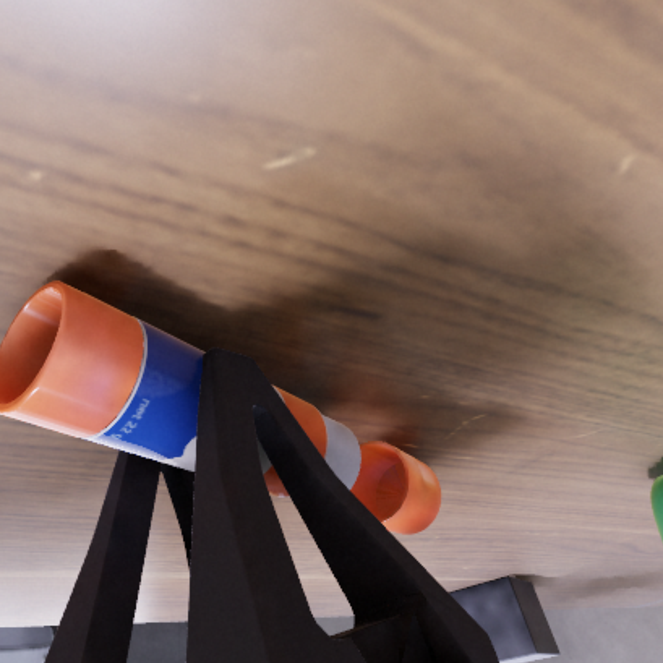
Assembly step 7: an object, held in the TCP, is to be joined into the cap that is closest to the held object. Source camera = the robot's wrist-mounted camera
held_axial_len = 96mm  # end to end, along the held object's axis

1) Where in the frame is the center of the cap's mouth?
(371, 481)

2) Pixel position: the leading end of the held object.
(326, 462)

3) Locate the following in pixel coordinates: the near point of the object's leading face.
(358, 475)

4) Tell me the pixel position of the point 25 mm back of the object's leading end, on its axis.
(271, 440)

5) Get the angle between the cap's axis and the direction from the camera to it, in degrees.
33

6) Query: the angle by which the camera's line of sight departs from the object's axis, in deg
38

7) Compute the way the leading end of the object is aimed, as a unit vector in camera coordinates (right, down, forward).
[0.66, 0.40, 0.63]

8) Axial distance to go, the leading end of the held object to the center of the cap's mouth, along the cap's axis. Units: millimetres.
28.8 mm
